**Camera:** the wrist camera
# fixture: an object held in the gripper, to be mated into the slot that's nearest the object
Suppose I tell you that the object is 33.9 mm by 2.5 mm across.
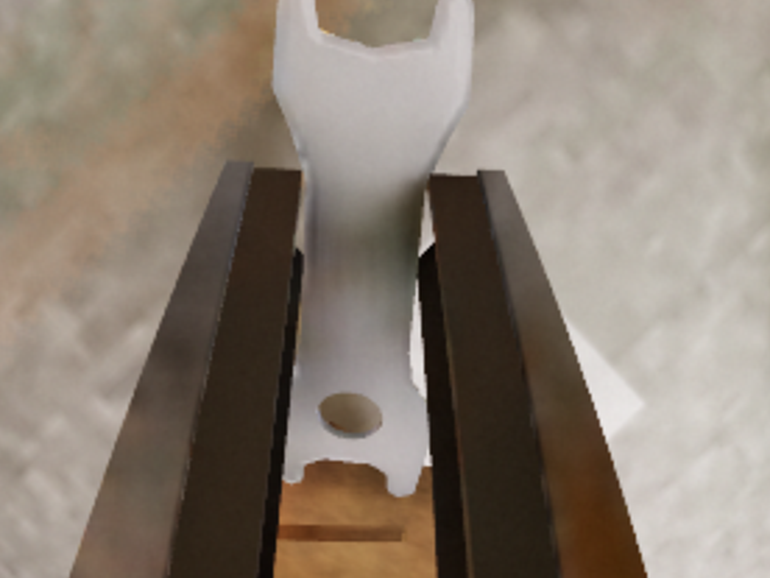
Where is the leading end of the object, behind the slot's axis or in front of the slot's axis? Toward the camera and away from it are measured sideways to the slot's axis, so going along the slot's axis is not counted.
Behind
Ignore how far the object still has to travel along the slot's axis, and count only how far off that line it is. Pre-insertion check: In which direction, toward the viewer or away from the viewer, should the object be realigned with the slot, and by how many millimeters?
Toward the viewer, 10.4 mm
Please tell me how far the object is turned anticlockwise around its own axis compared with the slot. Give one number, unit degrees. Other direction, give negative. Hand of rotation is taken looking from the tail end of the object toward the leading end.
-7
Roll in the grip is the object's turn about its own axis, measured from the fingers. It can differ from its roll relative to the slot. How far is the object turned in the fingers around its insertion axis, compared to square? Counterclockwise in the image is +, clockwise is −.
-6°
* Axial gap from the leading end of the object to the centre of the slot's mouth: 2.6 mm
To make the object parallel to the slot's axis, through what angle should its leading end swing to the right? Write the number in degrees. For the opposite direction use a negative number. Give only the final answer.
1
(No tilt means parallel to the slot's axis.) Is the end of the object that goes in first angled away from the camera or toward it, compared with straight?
toward
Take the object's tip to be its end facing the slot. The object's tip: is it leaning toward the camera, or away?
toward
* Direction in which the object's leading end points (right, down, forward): [-0.03, 0.89, 0.46]
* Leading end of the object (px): [344, 488]
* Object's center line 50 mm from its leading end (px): [357, 309]
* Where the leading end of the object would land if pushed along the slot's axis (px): [344, 494]
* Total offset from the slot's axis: 10.8 mm
